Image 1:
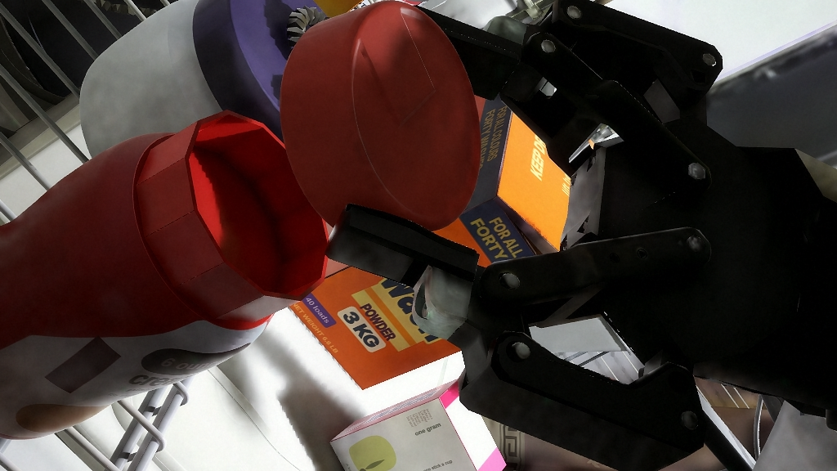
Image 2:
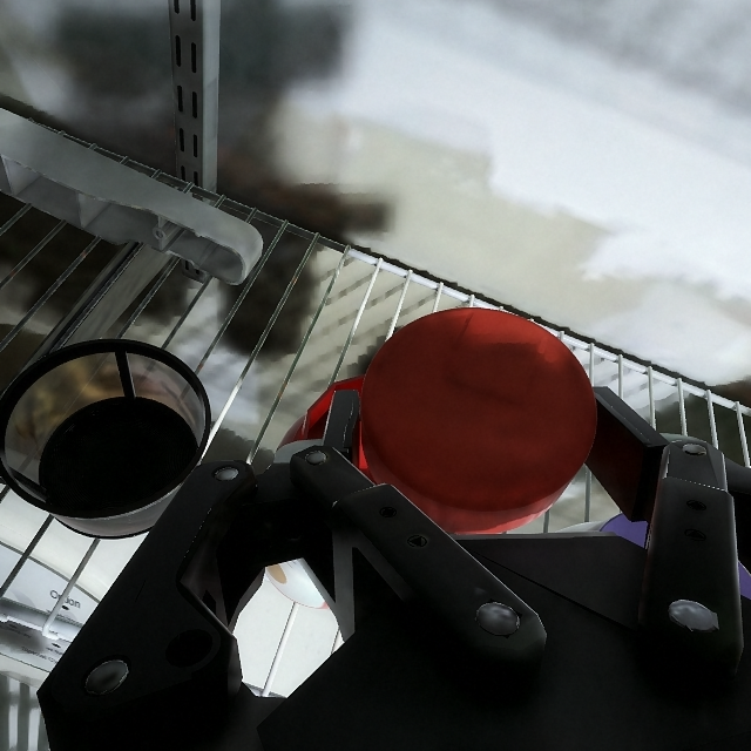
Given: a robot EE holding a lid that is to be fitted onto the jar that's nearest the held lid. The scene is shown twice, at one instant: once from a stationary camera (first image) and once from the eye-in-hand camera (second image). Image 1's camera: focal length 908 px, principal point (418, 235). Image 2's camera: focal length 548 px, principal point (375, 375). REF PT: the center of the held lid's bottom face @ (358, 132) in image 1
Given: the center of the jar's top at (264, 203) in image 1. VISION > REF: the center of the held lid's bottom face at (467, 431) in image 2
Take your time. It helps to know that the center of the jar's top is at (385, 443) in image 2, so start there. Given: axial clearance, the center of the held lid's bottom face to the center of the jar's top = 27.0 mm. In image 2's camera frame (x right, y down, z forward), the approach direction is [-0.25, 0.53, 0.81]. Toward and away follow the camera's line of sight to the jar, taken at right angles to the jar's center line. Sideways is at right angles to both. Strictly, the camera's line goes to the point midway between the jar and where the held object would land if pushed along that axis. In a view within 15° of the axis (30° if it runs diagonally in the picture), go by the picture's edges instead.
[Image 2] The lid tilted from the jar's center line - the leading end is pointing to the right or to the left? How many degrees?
12° right
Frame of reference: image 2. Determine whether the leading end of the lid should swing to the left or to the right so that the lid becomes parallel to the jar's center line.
Left
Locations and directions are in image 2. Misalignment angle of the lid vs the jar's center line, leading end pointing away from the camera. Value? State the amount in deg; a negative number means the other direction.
11
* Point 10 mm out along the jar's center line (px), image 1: (291, 188)
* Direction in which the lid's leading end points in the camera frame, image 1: [-0.80, 0.14, 0.58]
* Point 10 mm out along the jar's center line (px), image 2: (394, 430)
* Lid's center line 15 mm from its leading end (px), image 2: (473, 408)
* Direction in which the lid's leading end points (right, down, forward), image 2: [0.03, 0.52, 0.85]
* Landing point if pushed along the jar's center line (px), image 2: (436, 466)
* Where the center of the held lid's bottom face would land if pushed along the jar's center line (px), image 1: (286, 171)
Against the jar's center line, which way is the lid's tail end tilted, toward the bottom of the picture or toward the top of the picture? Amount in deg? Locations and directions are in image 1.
11° down
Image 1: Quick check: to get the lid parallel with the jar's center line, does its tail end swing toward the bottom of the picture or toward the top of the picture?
Up
